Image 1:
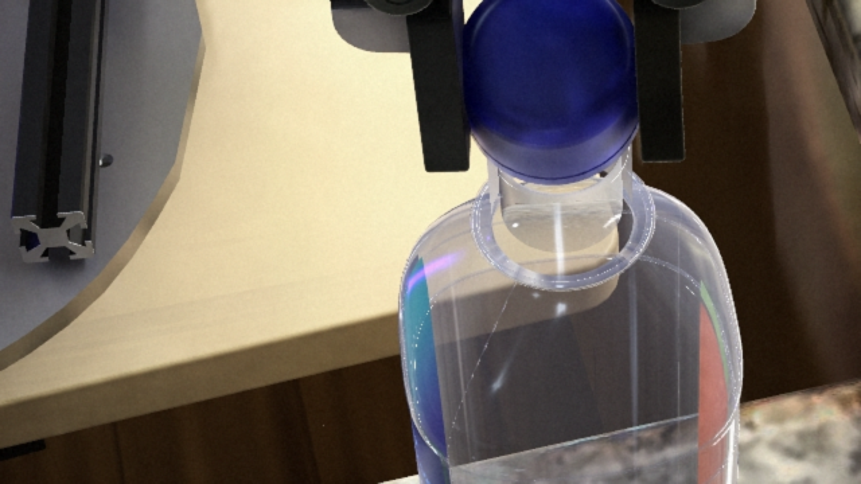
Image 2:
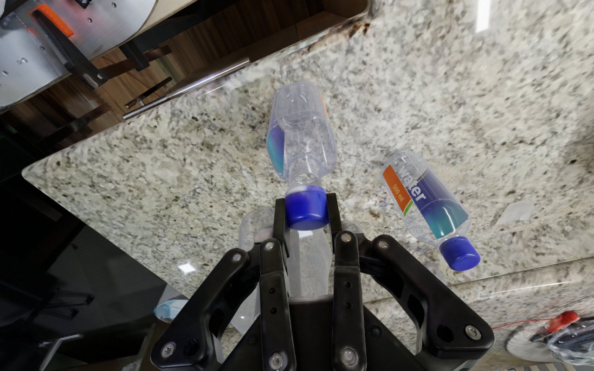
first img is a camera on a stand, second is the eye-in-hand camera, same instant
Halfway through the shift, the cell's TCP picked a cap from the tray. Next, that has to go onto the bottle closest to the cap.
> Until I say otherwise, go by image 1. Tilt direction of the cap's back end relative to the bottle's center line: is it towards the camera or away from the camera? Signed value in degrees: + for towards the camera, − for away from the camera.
25.1
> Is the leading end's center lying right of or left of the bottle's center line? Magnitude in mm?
0 mm
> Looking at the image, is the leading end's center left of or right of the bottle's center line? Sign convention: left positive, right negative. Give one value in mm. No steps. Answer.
0
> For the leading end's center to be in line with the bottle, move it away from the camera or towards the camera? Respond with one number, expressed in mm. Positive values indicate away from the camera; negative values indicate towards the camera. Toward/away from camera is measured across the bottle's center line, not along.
-1
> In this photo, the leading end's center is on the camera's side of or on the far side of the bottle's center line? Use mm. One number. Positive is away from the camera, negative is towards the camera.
1
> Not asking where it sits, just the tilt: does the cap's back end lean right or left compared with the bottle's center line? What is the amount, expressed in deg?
left, 1.9 deg
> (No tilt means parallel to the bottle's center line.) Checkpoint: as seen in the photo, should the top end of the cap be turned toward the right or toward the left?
right
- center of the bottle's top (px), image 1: [558, 145]
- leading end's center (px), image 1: [553, 98]
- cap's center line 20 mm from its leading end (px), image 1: [547, 61]
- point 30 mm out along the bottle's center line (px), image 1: [552, 24]
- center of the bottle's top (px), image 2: [305, 185]
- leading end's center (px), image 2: [305, 194]
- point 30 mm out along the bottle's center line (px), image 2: [307, 213]
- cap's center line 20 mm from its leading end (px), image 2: [307, 221]
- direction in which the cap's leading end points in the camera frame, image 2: [-0.06, -0.89, 0.45]
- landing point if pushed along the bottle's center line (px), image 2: [304, 185]
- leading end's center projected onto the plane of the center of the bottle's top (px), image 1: [556, 143]
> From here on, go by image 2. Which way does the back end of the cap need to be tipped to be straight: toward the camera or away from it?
The back end needs to be tipped toward the camera.
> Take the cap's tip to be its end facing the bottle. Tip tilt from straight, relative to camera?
25.2° toward the camera.
